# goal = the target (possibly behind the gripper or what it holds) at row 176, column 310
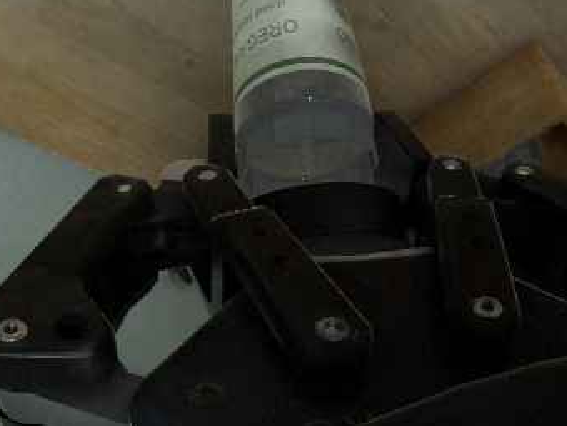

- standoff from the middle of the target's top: 18.4 mm
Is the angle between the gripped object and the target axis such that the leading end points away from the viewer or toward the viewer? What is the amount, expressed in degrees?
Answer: toward, 5°
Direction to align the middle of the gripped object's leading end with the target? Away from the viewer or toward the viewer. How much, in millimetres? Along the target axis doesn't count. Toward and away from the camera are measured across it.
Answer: away, 6.0 mm
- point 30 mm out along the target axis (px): (321, 264)
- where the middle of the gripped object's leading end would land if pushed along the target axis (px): (308, 166)
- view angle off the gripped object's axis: 69°
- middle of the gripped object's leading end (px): (315, 219)
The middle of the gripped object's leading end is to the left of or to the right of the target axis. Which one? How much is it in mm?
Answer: left, 0.2 mm
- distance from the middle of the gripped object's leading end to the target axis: 6.0 mm
